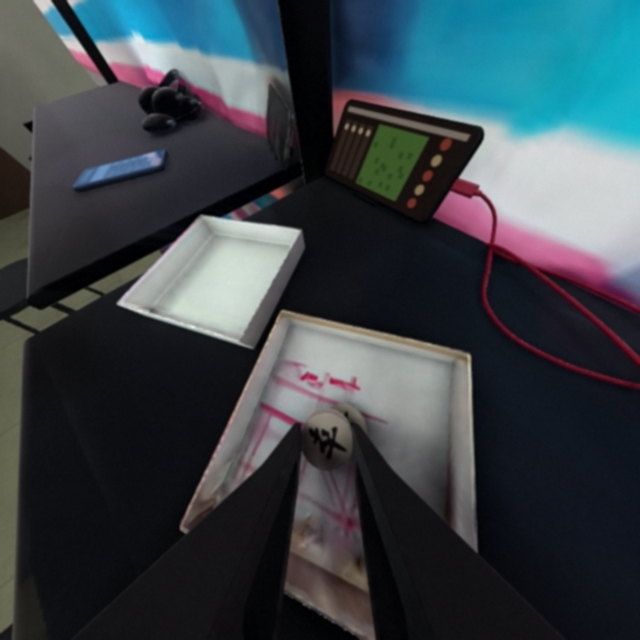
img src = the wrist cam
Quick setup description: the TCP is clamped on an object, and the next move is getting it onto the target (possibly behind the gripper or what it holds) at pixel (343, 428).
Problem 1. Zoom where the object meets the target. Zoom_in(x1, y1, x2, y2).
zoom_in(250, 350, 400, 500)
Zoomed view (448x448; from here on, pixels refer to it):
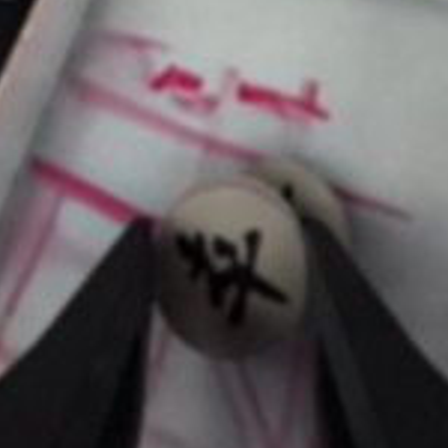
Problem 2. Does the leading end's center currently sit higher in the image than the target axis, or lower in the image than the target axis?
lower
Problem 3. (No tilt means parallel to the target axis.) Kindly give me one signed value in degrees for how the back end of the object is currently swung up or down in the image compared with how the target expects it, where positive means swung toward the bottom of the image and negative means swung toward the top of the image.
+18°
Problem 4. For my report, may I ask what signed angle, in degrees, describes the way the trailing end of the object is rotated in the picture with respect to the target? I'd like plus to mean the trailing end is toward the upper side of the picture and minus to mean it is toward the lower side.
-18°
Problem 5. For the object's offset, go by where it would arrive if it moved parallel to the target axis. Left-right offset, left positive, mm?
9 mm
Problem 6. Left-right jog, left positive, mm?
-9 mm
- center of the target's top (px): (278, 235)
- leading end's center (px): (230, 249)
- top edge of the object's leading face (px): (228, 171)
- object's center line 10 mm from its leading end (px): (229, 272)
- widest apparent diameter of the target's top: 161 px
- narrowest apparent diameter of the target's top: 139 px
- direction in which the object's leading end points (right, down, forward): [0.04, 0.19, 0.98]
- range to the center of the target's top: 12.7 cm
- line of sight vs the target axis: 0°
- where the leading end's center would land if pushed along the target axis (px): (232, 248)
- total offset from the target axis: 9 mm
